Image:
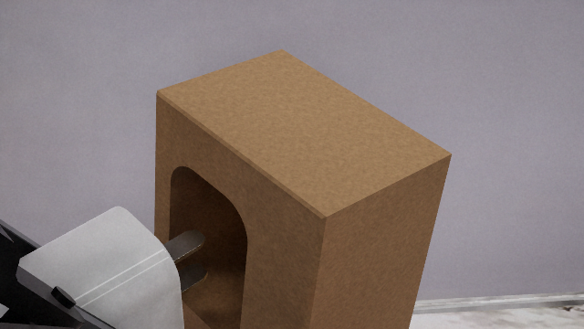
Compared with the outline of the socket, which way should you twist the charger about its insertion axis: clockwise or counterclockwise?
Twist it counterclockwise.
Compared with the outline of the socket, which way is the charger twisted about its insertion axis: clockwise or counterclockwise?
It's twisted clockwise.
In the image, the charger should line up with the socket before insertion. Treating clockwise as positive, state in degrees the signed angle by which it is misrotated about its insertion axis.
+2.1°
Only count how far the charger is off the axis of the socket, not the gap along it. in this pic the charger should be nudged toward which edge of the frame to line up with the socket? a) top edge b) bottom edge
b
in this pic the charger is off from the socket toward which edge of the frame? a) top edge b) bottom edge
a
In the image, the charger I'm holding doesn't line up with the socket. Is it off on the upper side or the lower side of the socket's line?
upper
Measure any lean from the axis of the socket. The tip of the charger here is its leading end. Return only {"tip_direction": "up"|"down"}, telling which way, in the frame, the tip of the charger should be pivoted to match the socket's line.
{"tip_direction": "down"}
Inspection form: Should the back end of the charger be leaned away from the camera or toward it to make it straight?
The back end should be leaned 5.8° toward the camera.
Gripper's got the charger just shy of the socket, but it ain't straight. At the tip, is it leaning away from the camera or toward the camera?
Toward
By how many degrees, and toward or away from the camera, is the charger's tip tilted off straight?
5.8 degrees, toward the camera.
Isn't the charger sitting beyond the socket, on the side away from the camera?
No
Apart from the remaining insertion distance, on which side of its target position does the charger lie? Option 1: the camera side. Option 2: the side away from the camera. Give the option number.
1
